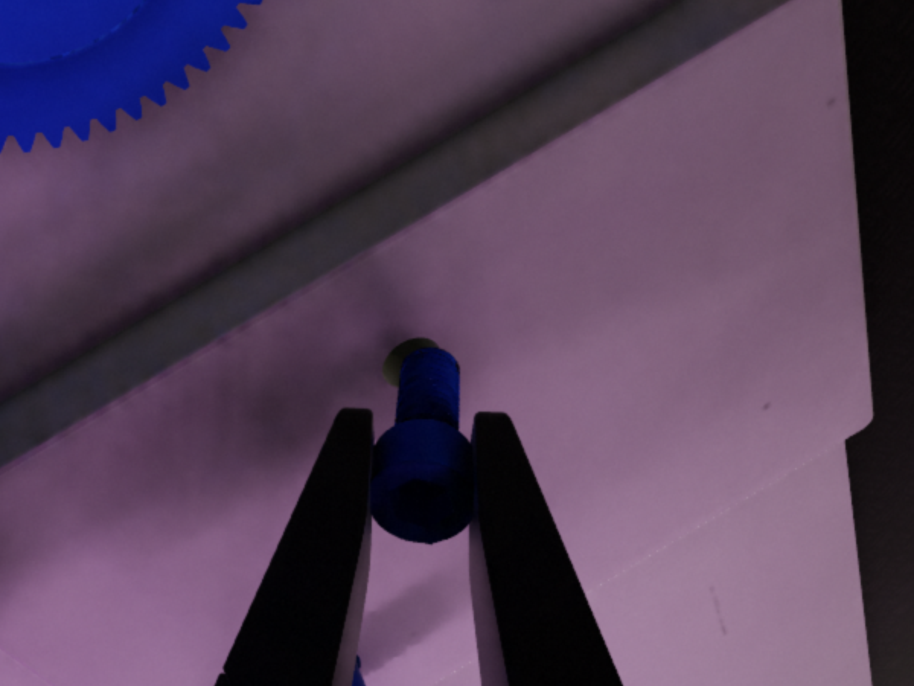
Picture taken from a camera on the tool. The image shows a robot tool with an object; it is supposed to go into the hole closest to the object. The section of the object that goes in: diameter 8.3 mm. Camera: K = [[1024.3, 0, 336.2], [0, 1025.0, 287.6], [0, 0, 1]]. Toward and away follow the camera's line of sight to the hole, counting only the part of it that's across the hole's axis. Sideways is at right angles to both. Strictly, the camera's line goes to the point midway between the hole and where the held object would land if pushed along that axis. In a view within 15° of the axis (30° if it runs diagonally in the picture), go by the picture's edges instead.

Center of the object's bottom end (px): (430, 369)
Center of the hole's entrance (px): (412, 363)
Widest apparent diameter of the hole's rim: 61 px
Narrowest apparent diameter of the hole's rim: 43 px
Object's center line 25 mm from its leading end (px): (419, 487)
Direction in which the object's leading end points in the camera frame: [0.13, -0.49, 0.86]
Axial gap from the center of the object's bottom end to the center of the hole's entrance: 5.7 mm
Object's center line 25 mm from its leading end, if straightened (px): (512, 497)
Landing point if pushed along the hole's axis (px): (414, 345)
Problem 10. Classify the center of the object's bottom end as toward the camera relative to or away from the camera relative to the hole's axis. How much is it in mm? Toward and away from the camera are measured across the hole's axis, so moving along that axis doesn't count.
Toward, 2.9 mm
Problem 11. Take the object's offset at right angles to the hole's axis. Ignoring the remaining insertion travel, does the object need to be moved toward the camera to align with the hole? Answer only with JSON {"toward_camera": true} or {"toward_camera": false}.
{"toward_camera": false}
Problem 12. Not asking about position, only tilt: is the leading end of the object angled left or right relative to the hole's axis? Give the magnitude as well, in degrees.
Right, 20°
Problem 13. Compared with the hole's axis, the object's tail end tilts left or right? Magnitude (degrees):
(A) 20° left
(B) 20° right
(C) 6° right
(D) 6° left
A
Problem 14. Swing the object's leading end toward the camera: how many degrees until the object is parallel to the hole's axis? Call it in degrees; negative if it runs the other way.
19
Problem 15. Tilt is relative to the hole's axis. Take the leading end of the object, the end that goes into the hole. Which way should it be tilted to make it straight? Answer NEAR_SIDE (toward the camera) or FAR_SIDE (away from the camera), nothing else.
NEAR_SIDE
